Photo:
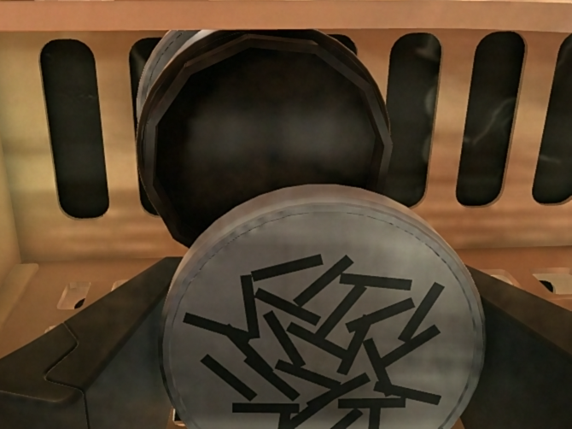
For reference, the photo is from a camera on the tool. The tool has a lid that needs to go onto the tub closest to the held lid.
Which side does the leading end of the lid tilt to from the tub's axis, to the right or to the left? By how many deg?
Right, 2 degrees
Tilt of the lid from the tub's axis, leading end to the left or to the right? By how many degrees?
Right, 2 degrees
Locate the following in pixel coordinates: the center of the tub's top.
(268, 166)
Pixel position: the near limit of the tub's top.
(233, 42)
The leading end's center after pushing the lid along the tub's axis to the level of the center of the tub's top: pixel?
(302, 280)
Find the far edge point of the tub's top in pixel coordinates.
(298, 271)
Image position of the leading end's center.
(315, 327)
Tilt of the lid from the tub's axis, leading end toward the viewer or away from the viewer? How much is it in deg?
Away, 7 degrees
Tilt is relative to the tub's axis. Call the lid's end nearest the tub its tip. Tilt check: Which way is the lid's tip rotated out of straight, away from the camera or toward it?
The tip is rotated 7° away from the camera.
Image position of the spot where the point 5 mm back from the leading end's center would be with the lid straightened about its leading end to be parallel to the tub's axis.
(321, 347)
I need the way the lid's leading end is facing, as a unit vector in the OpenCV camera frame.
[0.01, -0.26, 0.97]
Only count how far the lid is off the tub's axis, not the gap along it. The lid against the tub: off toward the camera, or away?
away
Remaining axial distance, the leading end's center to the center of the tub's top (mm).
14 mm
